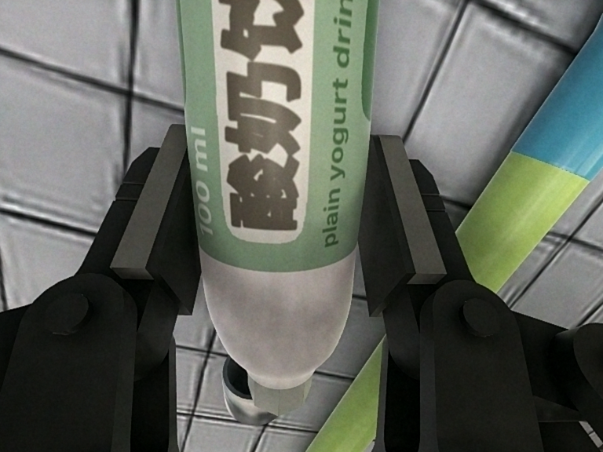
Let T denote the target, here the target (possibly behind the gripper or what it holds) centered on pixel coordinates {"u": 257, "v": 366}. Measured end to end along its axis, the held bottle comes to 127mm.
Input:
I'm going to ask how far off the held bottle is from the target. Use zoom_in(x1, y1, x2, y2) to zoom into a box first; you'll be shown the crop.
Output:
zoom_in(130, 122, 460, 452)
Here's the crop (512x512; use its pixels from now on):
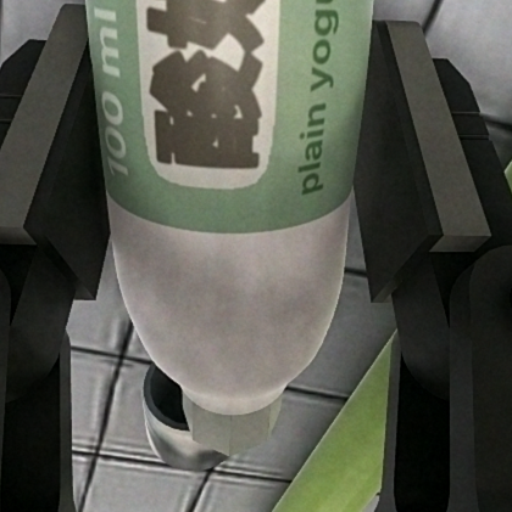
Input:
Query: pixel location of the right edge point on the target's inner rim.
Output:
(243, 375)
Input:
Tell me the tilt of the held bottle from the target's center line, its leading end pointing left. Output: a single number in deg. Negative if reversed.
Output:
+1
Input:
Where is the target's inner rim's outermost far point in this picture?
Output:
(197, 342)
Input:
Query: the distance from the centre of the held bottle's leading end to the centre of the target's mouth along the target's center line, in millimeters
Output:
5.9
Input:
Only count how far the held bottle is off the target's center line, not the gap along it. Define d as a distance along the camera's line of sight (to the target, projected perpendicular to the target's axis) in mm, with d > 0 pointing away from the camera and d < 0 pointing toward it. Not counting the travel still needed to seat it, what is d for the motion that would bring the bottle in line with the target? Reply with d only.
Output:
11.8
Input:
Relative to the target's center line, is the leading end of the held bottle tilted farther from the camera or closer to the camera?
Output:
Closer
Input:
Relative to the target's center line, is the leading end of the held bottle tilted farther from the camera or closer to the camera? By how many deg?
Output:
4 degrees closer
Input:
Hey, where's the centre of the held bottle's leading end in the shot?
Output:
(232, 408)
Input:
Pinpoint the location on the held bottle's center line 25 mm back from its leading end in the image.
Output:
(233, 312)
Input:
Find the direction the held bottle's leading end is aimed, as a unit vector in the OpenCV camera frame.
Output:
[-0.04, 0.92, 0.39]
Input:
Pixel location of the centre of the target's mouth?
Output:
(197, 379)
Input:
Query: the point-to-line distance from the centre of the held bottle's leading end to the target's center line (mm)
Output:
13.9
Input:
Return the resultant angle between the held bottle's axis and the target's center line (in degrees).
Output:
4
